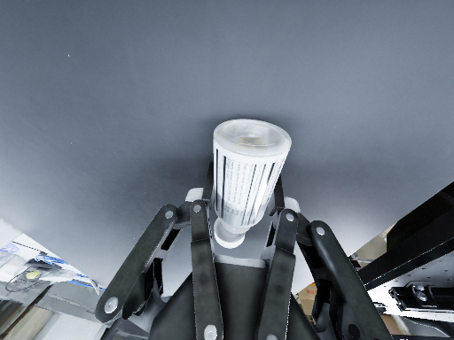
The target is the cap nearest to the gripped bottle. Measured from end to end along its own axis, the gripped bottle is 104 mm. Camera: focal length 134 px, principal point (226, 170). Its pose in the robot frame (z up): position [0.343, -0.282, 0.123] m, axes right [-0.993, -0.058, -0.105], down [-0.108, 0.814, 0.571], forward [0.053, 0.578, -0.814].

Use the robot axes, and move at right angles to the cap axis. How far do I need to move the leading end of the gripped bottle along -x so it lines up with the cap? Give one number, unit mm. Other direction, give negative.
-6.1
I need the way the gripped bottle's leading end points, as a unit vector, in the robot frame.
[0.00, 1.00, -0.07]
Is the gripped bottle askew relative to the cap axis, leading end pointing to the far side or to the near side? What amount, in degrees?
4° to the far side
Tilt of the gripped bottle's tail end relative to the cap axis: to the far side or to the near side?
Near side
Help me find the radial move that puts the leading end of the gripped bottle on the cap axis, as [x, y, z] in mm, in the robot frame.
[6.1, 0.0, -3.1]
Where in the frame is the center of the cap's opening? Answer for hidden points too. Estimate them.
(230, 226)
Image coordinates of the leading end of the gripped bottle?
(236, 218)
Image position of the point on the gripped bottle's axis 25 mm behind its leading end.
(238, 205)
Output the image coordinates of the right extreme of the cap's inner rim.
(244, 229)
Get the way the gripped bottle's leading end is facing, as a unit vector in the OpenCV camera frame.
[-0.05, 0.77, 0.63]
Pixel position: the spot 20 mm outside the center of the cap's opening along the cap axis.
(231, 216)
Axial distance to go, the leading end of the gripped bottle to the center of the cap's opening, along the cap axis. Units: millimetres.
22.2 mm
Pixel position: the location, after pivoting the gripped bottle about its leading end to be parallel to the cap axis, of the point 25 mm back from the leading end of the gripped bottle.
(239, 203)
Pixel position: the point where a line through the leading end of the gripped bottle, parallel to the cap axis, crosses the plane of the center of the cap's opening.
(234, 229)
